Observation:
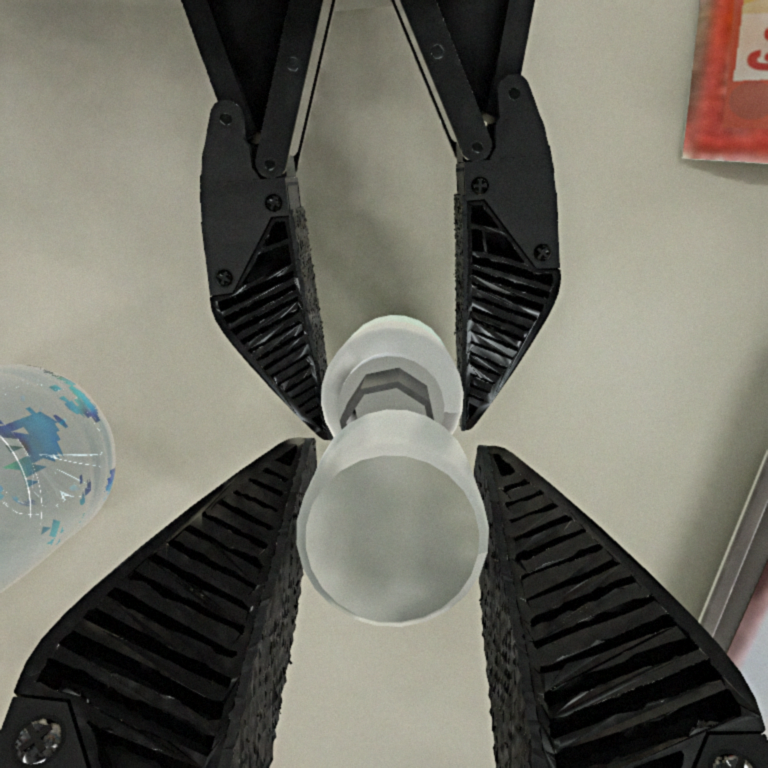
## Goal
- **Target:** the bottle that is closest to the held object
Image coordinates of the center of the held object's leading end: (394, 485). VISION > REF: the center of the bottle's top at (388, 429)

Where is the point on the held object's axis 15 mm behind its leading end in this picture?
(393, 513)
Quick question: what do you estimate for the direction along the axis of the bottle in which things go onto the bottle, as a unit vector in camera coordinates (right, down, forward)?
[0.03, -0.15, 0.99]
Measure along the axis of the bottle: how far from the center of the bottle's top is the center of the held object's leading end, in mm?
Hard to tell when looking along the axis: probably 28 to 45 mm. A side view would help.
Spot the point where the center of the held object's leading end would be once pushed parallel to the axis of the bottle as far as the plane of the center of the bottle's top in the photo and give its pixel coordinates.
(396, 443)
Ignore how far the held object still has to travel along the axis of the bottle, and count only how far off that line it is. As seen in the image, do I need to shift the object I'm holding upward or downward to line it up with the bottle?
upward
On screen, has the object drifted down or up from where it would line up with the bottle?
Down
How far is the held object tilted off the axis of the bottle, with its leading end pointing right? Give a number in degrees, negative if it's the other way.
0
